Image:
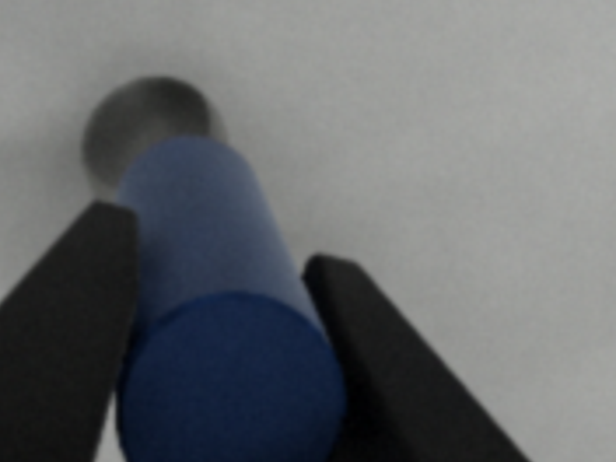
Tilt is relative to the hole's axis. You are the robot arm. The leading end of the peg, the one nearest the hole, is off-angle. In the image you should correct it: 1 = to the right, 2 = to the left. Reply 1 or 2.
2
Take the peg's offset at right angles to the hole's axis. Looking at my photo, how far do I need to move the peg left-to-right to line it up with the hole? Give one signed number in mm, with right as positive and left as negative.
-2.1 mm
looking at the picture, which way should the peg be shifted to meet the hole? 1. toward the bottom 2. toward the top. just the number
2
